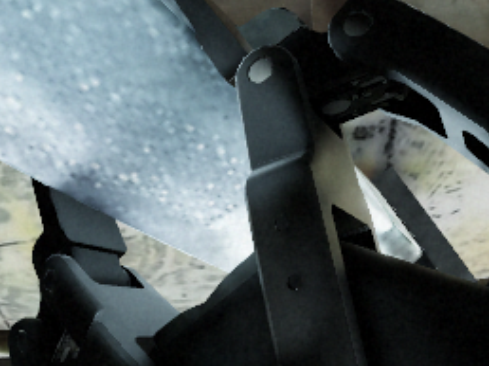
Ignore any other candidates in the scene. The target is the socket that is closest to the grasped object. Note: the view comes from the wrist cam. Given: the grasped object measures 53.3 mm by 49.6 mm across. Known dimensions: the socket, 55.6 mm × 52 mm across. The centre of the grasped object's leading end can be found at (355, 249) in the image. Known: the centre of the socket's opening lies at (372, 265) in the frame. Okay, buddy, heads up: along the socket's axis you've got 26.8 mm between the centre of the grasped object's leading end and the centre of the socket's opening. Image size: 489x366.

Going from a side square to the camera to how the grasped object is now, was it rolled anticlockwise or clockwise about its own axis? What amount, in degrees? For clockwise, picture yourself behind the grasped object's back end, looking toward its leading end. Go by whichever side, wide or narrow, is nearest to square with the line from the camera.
19° clockwise
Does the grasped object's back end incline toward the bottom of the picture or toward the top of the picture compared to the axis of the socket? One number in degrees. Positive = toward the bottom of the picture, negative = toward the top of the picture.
-1
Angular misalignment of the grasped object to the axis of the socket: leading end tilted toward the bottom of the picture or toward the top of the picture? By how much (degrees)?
1° down
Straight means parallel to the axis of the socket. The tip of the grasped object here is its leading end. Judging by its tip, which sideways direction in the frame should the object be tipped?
Left
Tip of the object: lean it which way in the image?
Left
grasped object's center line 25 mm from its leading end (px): (332, 233)
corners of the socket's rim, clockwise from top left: (311, 257), (389, 202), (439, 273), (353, 332)
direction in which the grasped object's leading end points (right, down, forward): [0.50, 0.39, 0.77]
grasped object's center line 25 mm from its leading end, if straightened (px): (337, 233)
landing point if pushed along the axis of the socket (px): (371, 264)
